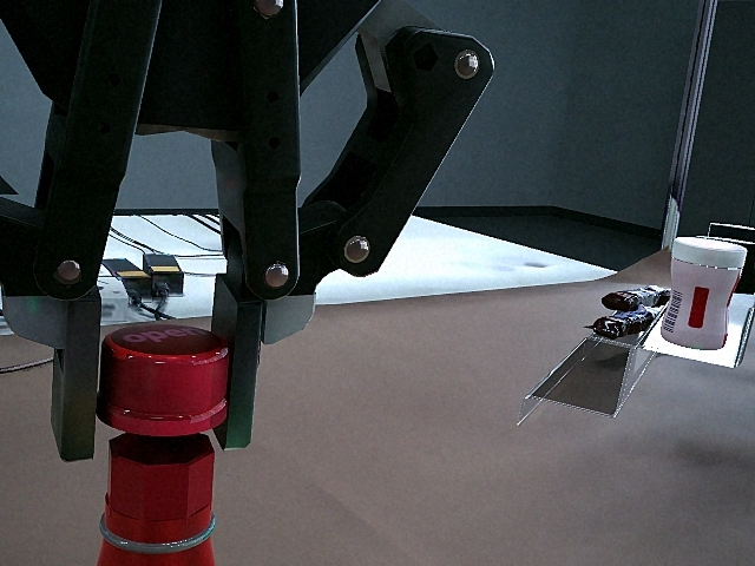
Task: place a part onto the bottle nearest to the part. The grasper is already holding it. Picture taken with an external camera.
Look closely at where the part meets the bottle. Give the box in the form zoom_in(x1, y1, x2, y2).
zoom_in(50, 320, 260, 530)
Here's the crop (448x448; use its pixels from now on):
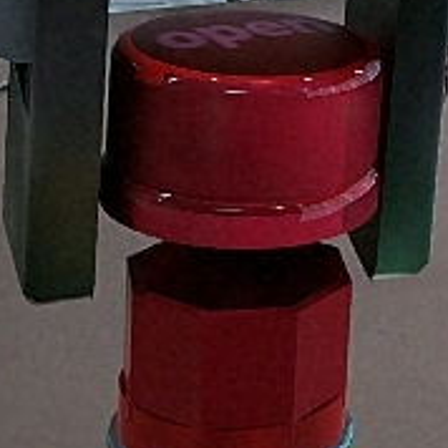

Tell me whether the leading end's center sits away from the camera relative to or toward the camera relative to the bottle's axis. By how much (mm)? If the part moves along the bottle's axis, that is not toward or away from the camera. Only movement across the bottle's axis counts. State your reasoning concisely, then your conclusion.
Leading end at (240, 195), bottle at (239, 269)
Gap along the axis ≈ 7.1 mm
Pushed straight on, it lands at (237, 257)
Its miss has a component of 12.5 px away from the camera
Scale that way ≈ 3.81 px/mm
Offset = 12.5 / 3.81 = 3.3 mm
Answer: 3.3 mm away

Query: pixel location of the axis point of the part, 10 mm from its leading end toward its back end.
(246, 106)

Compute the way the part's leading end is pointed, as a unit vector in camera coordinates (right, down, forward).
[-0.11, 0.97, 0.21]

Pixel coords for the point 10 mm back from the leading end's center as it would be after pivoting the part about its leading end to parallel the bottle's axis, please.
(244, 106)
